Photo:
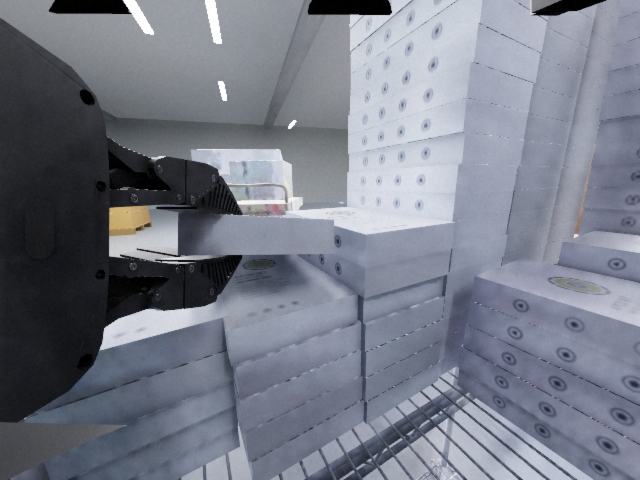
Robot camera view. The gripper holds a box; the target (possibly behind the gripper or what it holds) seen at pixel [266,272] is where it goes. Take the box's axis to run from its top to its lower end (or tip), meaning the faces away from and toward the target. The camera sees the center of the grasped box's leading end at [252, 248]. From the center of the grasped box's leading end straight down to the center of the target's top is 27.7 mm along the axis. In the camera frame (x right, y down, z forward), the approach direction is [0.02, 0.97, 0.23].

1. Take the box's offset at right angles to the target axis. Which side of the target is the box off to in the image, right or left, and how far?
Left, 13.9 mm
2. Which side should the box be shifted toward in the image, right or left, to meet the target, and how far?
Right, 13.9 mm
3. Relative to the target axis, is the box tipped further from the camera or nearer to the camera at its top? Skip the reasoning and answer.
Further
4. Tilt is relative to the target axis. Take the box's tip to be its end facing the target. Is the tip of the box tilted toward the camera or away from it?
toward
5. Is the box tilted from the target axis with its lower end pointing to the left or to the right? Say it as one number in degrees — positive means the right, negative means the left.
-5
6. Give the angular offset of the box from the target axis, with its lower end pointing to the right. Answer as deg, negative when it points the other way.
-5
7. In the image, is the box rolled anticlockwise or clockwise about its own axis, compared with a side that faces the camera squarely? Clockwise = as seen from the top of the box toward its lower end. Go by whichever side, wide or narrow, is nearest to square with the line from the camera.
Anticlockwise
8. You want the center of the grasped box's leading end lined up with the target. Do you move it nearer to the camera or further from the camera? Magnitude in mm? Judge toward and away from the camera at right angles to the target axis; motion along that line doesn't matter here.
Hard to tell from this view: probably between 14.0 mm nearer and 0.0 mm. A closer look or another angle would help.
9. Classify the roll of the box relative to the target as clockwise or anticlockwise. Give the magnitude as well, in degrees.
7° clockwise
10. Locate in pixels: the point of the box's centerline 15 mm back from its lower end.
[252, 235]
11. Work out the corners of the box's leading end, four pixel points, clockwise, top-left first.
[177, 255], [204, 245], [283, 246], [333, 253]
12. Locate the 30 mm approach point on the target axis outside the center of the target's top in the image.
[264, 246]
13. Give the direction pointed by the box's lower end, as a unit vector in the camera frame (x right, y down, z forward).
[-0.01, 1.00, 0.01]
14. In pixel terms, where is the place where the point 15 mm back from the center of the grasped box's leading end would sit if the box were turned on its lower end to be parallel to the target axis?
[251, 235]
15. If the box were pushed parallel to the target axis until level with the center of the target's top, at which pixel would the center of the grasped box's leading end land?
[254, 272]
